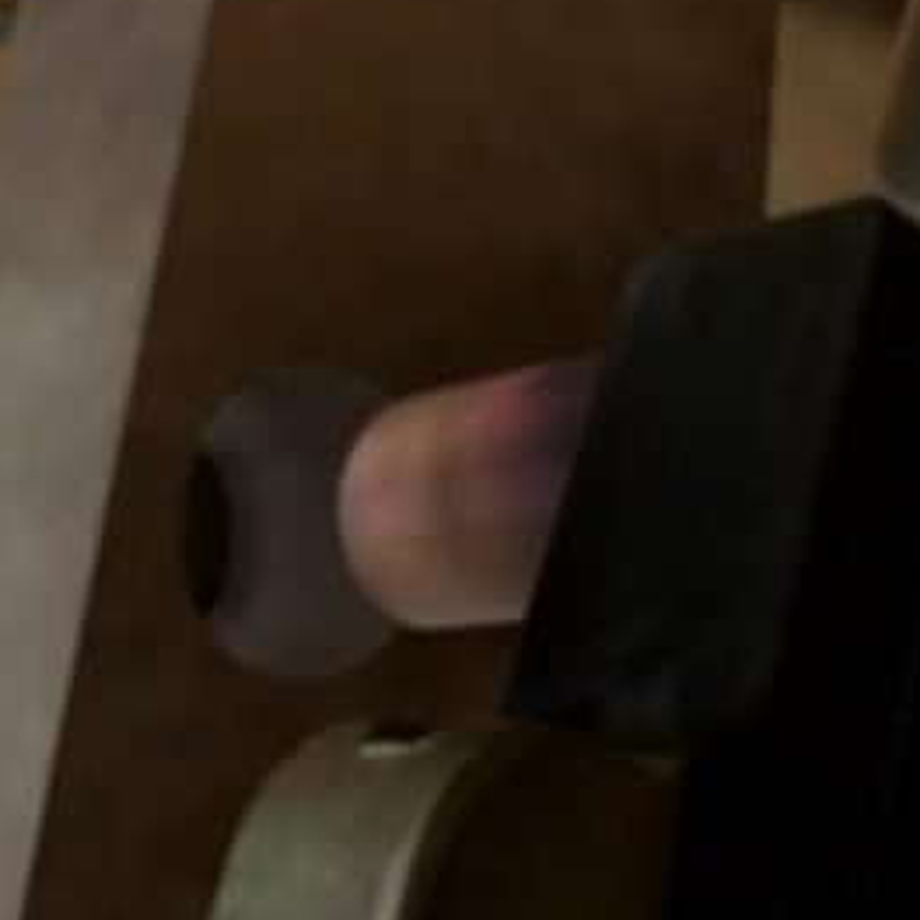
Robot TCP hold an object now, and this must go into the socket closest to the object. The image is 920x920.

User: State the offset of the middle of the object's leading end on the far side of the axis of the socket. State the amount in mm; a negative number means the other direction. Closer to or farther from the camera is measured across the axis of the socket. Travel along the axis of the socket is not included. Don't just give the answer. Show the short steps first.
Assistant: Leading end at [428, 508], socket at [312, 516]
Gap along the axis ≈ 11.1 mm
Pushed straight in, it lands at [341, 520]
Its miss has a component of 28.6 px away from the camera
Scale that way ≈ 12.84 px/mm
Offset = 28.6 / 12.84 = 2.2 mm
Answer: 2.2

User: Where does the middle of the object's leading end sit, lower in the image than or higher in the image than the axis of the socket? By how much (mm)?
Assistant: 0.5 mm lower

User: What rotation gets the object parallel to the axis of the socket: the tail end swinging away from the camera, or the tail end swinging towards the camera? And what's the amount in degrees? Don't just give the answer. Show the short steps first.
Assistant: If it were straight, the object would be seen about 33° from end-on
It's seen about 33° from end-on
Its tail end leans 33 - 33 = 0°
Answer: 0 deg
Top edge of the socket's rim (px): [304, 362]
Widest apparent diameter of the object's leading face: 233 px
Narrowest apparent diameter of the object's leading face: 182 px
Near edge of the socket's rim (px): [177, 535]
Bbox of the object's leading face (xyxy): [334, 394, 516, 627]
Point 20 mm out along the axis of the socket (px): [475, 494]
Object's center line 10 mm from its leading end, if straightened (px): [515, 496]
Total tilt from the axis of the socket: 1 deg
